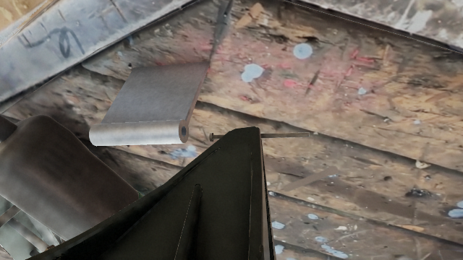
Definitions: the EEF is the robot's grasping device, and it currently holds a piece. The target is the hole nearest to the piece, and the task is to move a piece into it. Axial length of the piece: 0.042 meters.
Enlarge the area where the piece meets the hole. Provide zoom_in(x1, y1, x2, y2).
zoom_in(160, 80, 320, 240)
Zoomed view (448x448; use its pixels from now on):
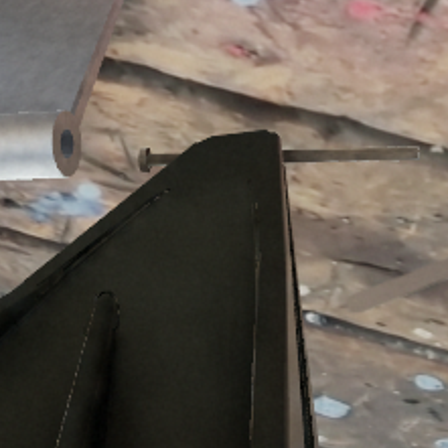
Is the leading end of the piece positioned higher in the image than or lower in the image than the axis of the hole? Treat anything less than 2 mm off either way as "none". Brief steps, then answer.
Leading end at (142, 160), hole at (67, 143)
Gap along the axis ≈ 14.1 mm
Pushed straight in, it lands at (59, 163)
Its miss has a component of 19.1 px toward the bottom of the picture
Scale that way ≈ 6.29 px/mm
Offset = 19.1 / 6.29 = 3.0 mm
So: lower
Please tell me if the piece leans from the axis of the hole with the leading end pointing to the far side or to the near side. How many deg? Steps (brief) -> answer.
If it were straight, the piece would be seen about 67° from end-on
It's seen about 74° from end-on
Its tail end leans 74 - 67 = 7° to the far side, so its leading end points to the near side
So: 7 deg to the near side
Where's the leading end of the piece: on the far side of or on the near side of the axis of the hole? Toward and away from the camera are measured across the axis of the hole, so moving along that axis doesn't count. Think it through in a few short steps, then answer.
Leading end at (142, 160), hole at (67, 143)
Gap along the axis ≈ 14.1 mm
Pushed straight in, it lands at (59, 163)
Its miss has a component of 8.4 px to the near side
Scale that way ≈ 2.85 px/mm
Offset = 8.4 / 2.85 = 2.9 mm
So: near side
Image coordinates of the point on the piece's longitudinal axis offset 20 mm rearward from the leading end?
(270, 156)
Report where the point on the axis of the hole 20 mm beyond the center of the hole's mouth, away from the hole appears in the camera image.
(184, 138)
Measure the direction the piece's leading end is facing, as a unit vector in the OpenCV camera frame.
[-0.97, 0.03, 0.23]
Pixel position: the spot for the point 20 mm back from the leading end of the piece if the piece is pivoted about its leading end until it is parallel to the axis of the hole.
(267, 155)
